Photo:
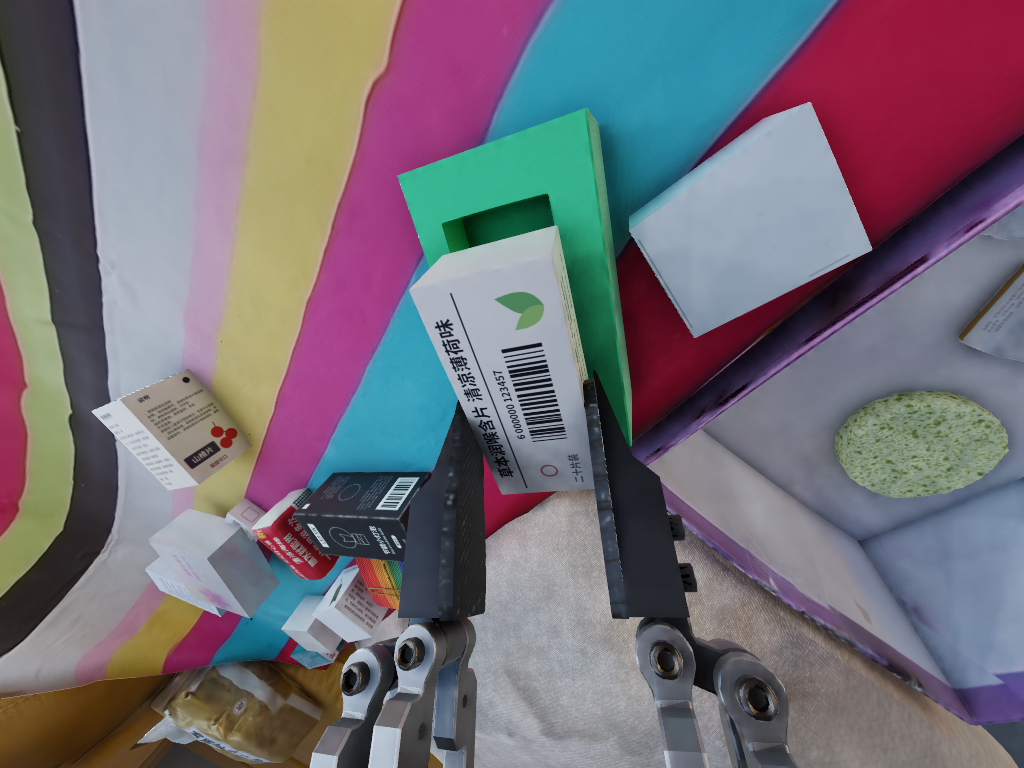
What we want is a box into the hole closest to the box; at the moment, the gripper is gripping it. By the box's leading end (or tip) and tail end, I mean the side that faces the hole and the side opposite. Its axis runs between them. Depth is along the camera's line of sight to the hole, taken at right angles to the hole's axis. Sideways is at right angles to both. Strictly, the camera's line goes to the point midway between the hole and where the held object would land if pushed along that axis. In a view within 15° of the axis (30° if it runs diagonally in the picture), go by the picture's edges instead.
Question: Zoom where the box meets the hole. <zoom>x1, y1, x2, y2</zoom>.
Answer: <zoom>240, 80, 690, 530</zoom>
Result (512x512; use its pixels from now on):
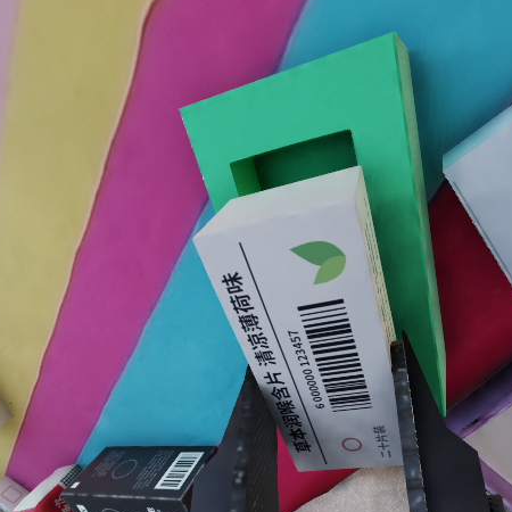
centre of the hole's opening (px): (320,282)
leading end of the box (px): (330,311)
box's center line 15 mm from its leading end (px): (324,342)
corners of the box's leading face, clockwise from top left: (229,198), (361,163), (408,399), (310,409)
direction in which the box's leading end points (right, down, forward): [0.15, -0.59, 0.80]
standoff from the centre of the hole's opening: 6 mm
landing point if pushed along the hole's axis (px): (335,302)
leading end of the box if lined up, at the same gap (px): (314,290)

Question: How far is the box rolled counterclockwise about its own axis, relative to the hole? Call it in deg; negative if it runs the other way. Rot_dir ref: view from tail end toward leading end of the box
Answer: 0

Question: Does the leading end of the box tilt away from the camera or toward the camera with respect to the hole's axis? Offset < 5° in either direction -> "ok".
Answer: ok

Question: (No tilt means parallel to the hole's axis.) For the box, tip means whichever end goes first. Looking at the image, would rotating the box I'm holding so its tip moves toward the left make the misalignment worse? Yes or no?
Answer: Yes

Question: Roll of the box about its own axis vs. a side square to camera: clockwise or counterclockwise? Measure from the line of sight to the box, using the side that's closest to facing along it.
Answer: counterclockwise

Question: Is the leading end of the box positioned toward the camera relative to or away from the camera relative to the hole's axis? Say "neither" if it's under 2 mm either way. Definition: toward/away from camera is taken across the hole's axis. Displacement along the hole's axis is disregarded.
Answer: away
